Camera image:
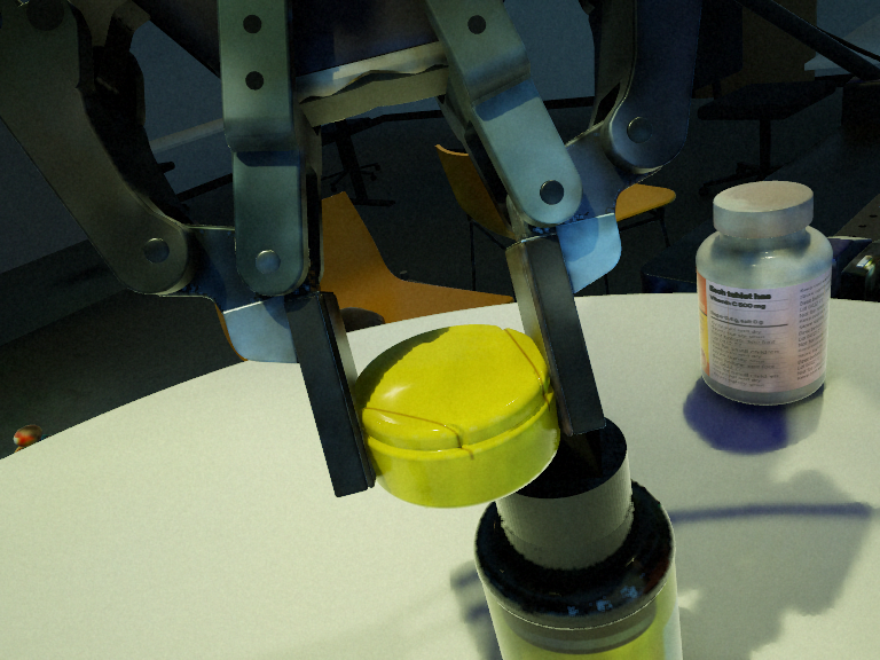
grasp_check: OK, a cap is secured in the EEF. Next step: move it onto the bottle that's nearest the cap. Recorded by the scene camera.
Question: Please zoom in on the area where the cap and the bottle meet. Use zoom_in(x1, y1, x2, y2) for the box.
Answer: zoom_in(210, 120, 750, 660)
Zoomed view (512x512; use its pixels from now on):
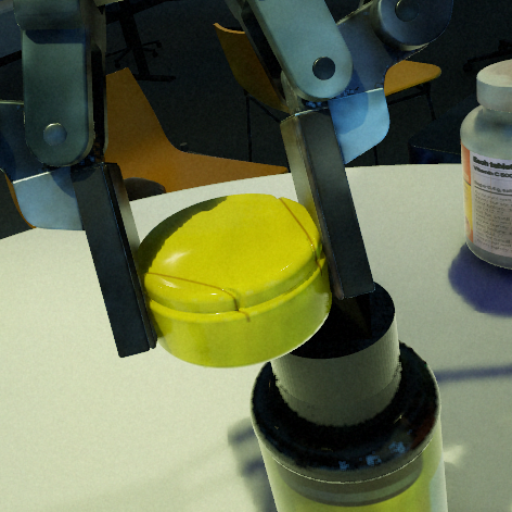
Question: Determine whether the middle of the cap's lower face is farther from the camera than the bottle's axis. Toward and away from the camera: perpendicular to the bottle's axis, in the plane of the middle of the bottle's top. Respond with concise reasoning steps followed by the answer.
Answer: Bottom at (240, 303), bottle at (326, 311)
Gap along the axis ≈ 17.2 mm
Pushed straight on, it lands at (255, 362)
Its miss has a component of 35.5 px closer to the camera
Scale that way ≈ 2.8 px/mm
Offset = 35.5 / 2.8 = 12.7 mm
=> No
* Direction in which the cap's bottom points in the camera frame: [0.20, 0.87, 0.46]
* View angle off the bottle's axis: 51°
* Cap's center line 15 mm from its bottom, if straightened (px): (225, 246)
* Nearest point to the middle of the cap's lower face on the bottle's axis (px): (316, 254)
